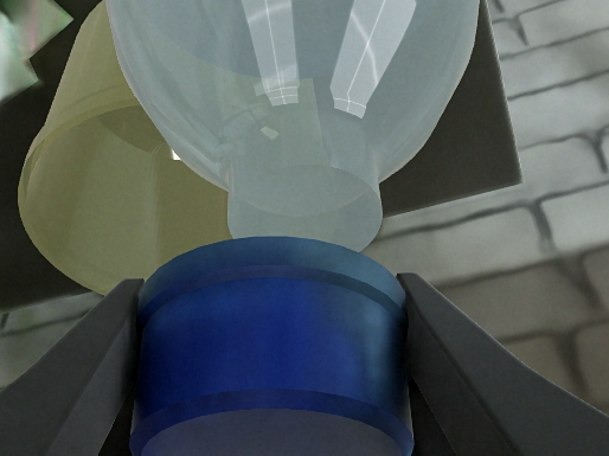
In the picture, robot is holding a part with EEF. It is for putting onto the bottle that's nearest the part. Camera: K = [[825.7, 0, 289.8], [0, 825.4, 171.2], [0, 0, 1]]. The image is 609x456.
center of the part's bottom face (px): (272, 313)
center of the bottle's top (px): (305, 220)
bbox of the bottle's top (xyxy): [226, 164, 382, 268]
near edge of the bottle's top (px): (304, 163)
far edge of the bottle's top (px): (305, 269)
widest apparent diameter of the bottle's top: 156 px
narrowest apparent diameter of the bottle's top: 103 px
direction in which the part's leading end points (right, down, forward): [-0.01, -0.77, 0.64]
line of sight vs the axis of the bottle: 48°
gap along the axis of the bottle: 27.9 mm
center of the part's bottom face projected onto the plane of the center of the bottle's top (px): (270, 166)

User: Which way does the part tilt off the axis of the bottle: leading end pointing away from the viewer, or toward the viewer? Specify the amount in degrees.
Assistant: toward, 5°

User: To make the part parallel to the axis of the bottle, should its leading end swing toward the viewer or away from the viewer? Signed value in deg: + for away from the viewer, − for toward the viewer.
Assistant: 5

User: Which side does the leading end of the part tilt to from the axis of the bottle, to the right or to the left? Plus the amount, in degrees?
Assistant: right, 1°

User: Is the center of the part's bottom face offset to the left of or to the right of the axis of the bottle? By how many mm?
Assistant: left, 5.3 mm

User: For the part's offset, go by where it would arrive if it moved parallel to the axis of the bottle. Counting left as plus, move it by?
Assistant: -5.3 mm

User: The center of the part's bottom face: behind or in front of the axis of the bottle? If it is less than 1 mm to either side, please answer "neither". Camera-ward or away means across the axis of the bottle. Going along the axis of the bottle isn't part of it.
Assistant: in front

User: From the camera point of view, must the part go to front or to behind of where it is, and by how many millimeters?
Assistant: To behind, 12.8 mm
